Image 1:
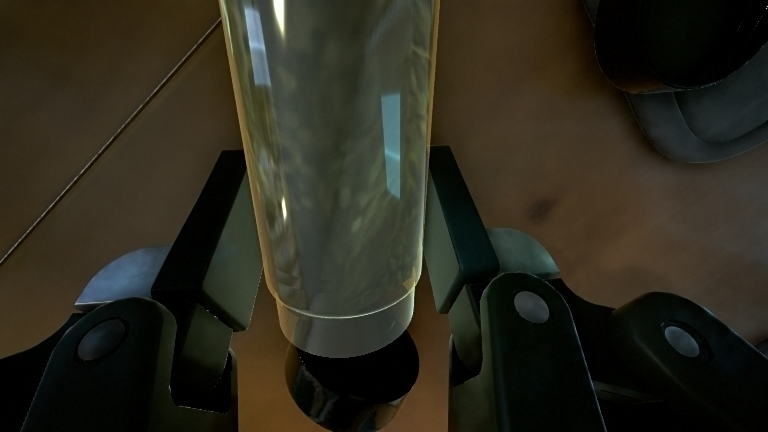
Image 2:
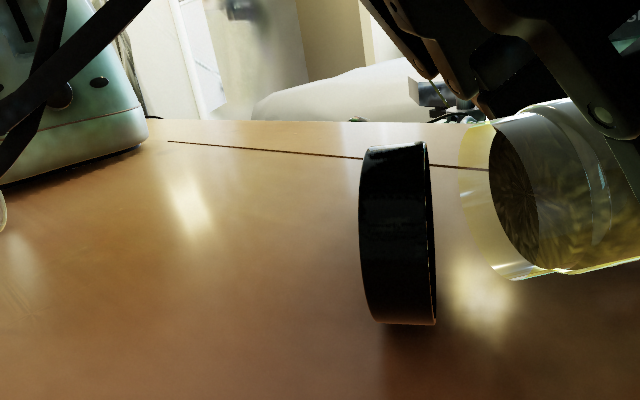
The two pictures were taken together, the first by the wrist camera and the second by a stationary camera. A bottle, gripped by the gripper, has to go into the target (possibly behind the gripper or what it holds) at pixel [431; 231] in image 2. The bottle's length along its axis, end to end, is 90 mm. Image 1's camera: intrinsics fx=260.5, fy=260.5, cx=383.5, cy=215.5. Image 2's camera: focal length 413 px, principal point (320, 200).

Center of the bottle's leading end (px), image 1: (348, 302)
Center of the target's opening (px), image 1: (360, 338)
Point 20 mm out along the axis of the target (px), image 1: (381, 290)
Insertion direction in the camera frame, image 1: [-0.37, 0.89, 0.27]
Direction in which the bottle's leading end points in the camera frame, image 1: [-0.01, 0.94, 0.35]
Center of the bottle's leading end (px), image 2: (491, 201)
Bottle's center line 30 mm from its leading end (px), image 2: (605, 176)
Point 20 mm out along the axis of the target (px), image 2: (521, 228)
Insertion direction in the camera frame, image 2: [-0.95, 0.05, 0.29]
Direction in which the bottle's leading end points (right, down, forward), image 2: [-0.98, 0.21, -0.04]
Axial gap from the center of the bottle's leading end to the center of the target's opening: 1.47 cm
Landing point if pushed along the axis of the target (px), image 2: (430, 204)
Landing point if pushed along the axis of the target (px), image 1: (333, 339)
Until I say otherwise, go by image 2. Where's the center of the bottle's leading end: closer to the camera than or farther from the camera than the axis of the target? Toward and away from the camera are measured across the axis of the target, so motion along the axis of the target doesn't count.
Farther
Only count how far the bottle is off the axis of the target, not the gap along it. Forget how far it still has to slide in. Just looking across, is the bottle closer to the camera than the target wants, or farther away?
farther away
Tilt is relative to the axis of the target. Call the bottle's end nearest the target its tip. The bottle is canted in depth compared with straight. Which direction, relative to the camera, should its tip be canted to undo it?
Away from the camera
